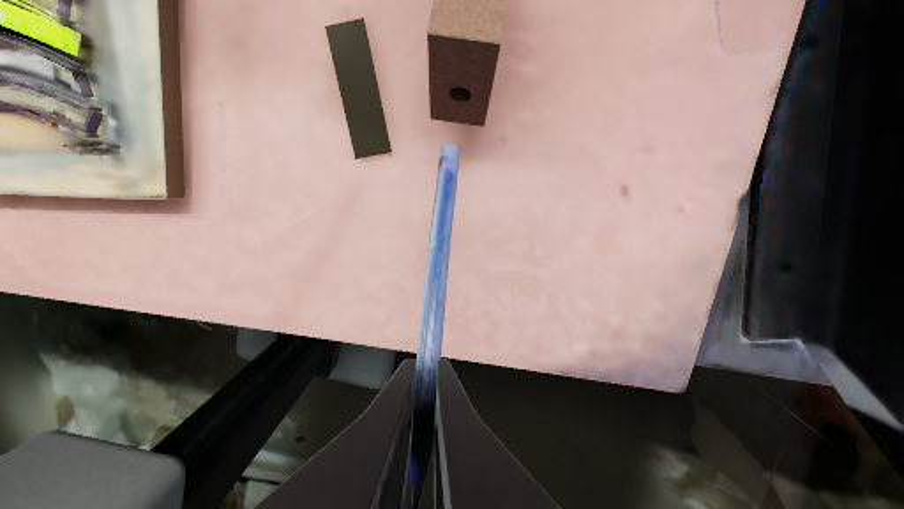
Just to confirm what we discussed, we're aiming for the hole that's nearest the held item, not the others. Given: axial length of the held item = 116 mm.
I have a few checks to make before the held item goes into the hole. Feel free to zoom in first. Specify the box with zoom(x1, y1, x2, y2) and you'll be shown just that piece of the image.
zoom(390, 30, 590, 230)
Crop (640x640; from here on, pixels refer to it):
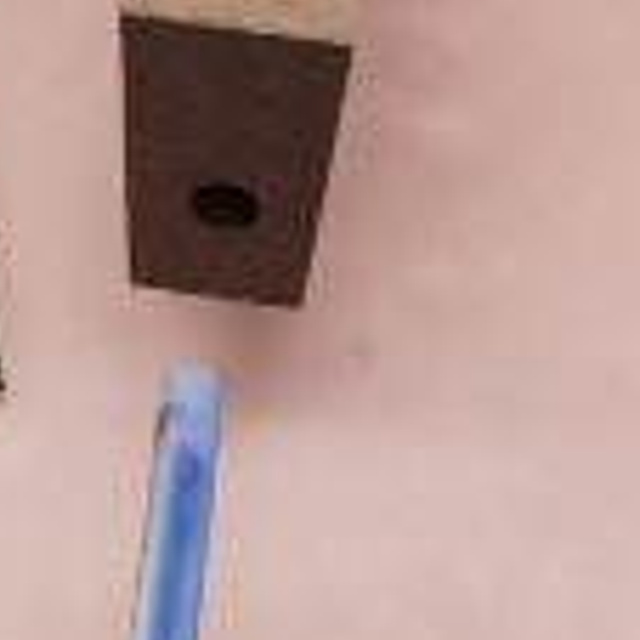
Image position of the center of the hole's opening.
(224, 206)
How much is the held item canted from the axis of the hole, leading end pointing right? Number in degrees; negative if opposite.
-3
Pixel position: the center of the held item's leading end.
(192, 384)
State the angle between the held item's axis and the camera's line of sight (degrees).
55°
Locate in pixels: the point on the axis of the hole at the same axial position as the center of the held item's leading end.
(198, 371)
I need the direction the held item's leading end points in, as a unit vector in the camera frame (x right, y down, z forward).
[0.08, -0.94, 0.34]
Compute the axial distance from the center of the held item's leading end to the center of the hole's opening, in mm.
22.4 mm
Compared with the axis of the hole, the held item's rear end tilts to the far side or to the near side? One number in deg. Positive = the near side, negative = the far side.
+4
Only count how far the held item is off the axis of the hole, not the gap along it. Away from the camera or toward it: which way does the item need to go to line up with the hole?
toward
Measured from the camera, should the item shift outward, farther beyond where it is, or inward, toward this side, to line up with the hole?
Inward
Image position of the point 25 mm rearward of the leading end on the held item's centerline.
(173, 576)
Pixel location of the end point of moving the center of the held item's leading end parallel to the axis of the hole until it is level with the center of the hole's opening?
(217, 223)
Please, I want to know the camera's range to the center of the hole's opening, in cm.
15.8 cm
